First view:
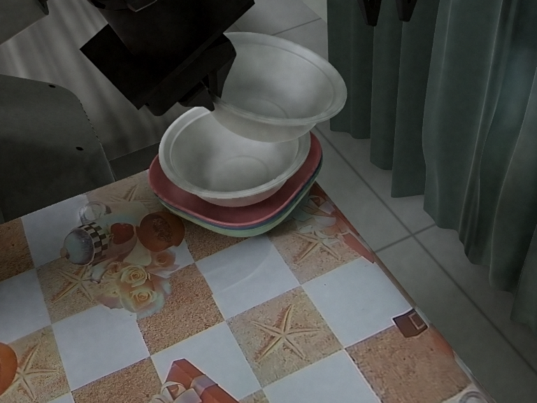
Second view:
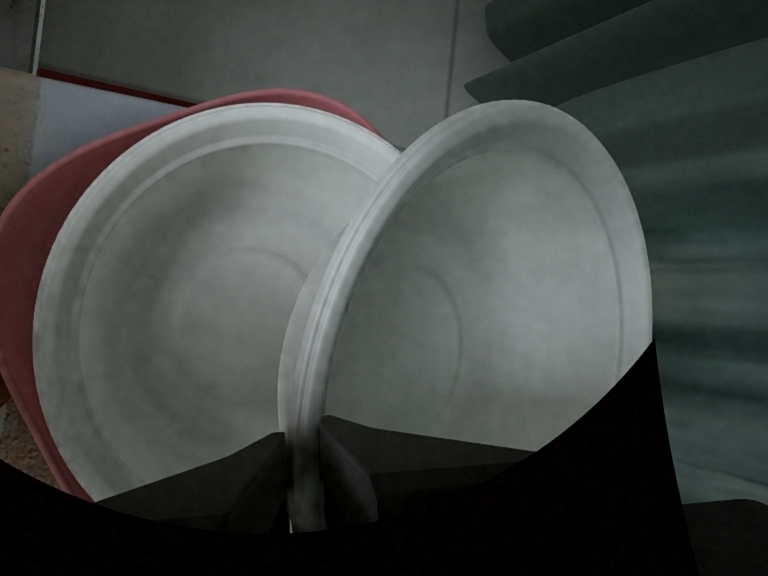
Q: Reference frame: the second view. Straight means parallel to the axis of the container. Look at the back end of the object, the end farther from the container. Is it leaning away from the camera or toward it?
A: Away
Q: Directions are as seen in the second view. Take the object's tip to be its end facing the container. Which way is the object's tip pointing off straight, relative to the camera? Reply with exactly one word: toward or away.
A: toward
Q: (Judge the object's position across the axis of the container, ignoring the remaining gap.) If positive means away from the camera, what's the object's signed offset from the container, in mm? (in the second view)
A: +24.1 mm
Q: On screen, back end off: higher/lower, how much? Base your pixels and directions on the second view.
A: Lower, 2°
